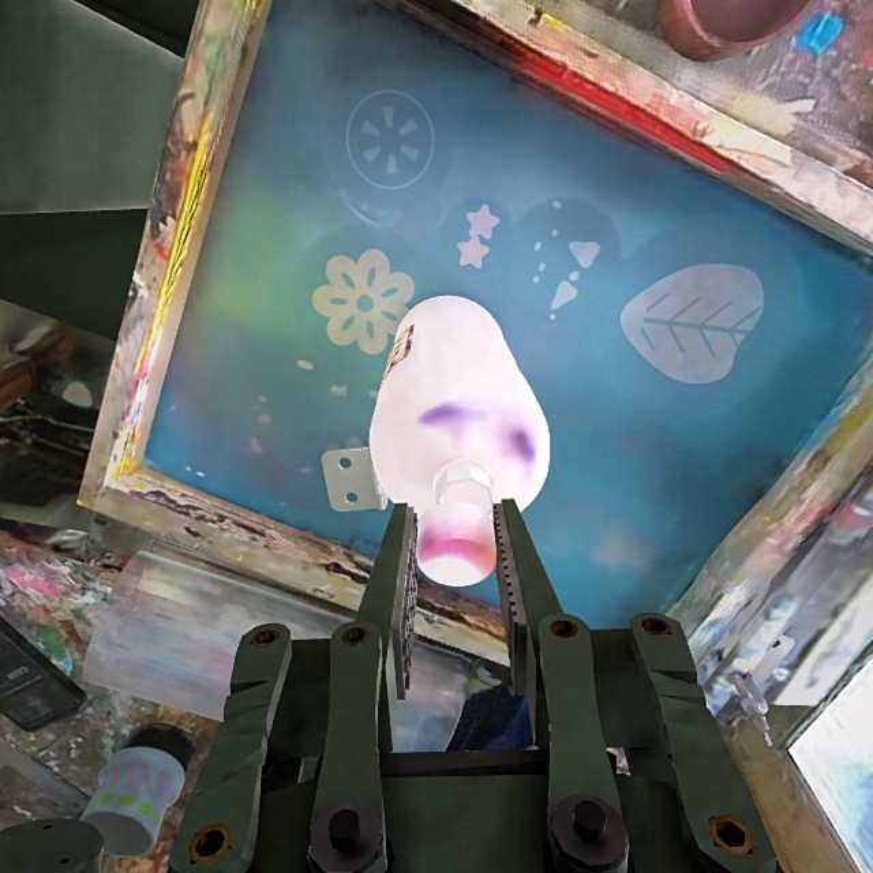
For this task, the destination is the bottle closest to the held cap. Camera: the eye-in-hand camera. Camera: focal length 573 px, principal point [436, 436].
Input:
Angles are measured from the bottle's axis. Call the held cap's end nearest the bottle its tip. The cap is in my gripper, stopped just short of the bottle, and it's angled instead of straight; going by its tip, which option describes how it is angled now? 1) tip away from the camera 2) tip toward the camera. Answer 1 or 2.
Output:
2

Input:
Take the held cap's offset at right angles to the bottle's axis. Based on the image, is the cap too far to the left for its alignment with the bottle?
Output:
Yes

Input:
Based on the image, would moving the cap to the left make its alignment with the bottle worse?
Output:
Yes

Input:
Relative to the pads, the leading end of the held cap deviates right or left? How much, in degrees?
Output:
0 degrees

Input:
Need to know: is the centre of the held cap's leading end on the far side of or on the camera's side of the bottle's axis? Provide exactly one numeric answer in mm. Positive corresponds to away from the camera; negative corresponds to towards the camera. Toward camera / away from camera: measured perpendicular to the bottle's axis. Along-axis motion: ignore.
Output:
3

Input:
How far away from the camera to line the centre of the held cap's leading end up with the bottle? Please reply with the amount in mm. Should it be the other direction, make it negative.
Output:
-3

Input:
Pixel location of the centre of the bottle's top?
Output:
[465, 503]

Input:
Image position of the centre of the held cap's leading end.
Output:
[455, 529]

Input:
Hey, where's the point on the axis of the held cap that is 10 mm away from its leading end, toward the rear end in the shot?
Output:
[456, 550]

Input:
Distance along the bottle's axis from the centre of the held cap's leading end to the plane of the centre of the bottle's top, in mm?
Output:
12 mm

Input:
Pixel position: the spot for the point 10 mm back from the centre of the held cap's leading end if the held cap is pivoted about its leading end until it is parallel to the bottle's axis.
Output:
[456, 545]

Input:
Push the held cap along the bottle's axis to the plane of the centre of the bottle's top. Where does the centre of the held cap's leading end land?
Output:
[454, 511]
